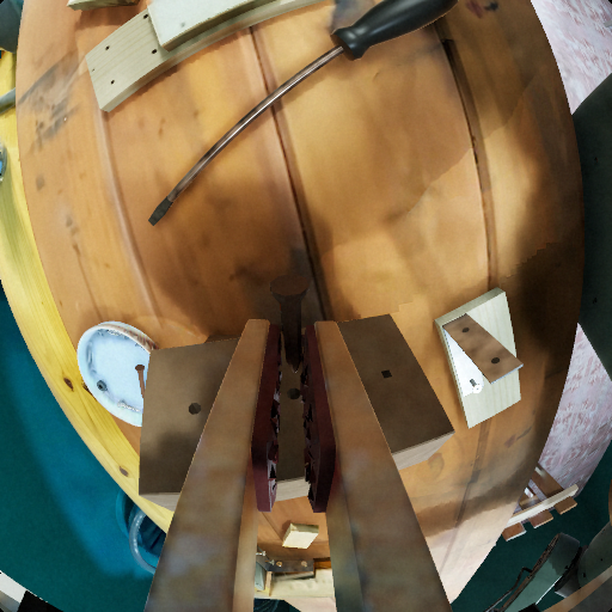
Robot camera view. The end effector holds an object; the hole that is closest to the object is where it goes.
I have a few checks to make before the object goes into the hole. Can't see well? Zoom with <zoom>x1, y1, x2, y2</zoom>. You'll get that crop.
<zoom>150, 240, 420, 510</zoom>
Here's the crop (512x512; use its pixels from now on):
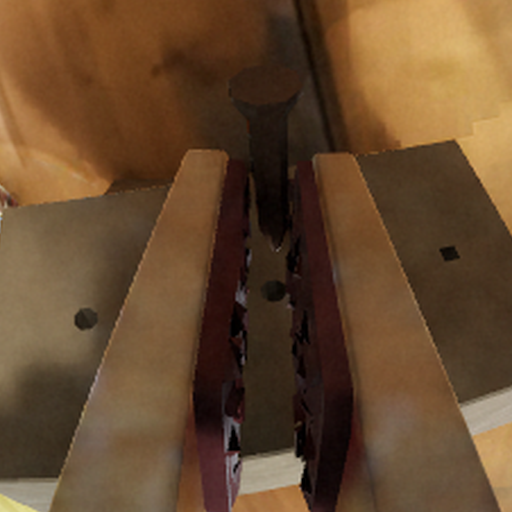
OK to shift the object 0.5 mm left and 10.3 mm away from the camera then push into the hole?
Not yet. Tilt the object's rear end 5° toward the camera, pivoting on its leading end. Then make that move, and push it straight in.
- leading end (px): (275, 248)
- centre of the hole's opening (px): (273, 290)
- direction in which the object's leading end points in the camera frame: [0.02, 0.80, 0.61]
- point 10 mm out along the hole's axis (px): (272, 262)
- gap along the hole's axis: 29.0 mm
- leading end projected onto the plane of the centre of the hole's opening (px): (278, 338)
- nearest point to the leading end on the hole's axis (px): (269, 193)
